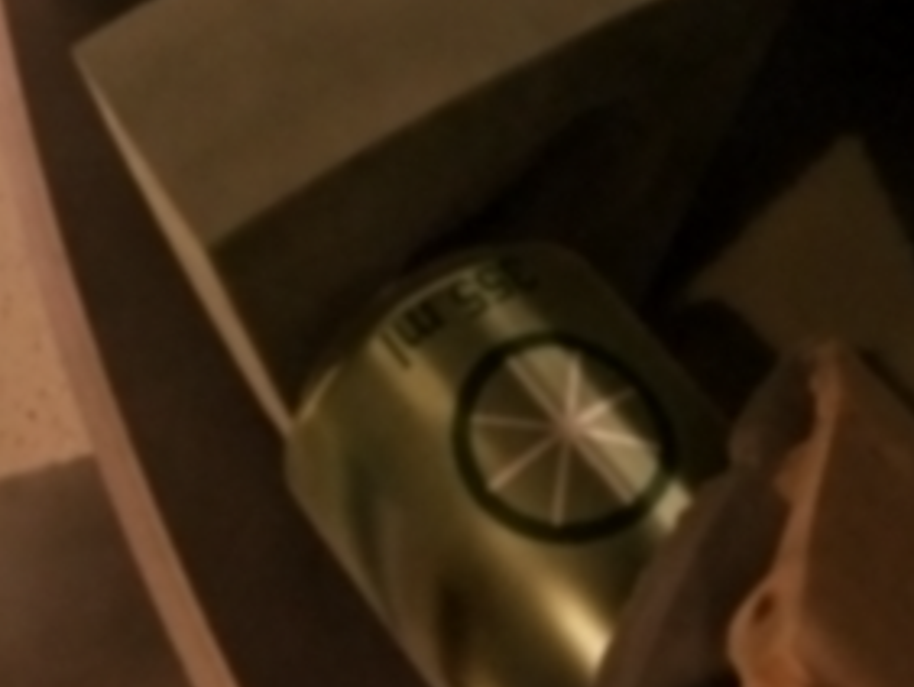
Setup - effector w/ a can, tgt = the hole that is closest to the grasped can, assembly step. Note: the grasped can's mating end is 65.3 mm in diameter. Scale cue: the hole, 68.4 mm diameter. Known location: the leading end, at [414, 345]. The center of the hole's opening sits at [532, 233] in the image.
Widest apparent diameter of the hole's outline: 366 px
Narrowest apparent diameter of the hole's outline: 127 px
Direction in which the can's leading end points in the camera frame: [-0.63, -0.76, 0.18]
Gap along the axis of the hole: 4.8 mm
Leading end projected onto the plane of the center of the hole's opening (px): [399, 326]
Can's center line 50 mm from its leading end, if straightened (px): [590, 565]
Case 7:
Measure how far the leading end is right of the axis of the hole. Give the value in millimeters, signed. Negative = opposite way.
-29.8
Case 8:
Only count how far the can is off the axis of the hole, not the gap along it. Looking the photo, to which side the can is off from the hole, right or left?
Left
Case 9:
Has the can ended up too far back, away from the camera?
No
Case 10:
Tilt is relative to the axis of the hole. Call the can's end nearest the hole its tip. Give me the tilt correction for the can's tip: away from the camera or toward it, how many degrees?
Toward the camera, 6°
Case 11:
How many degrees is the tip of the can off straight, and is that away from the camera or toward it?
6°, away from the camera
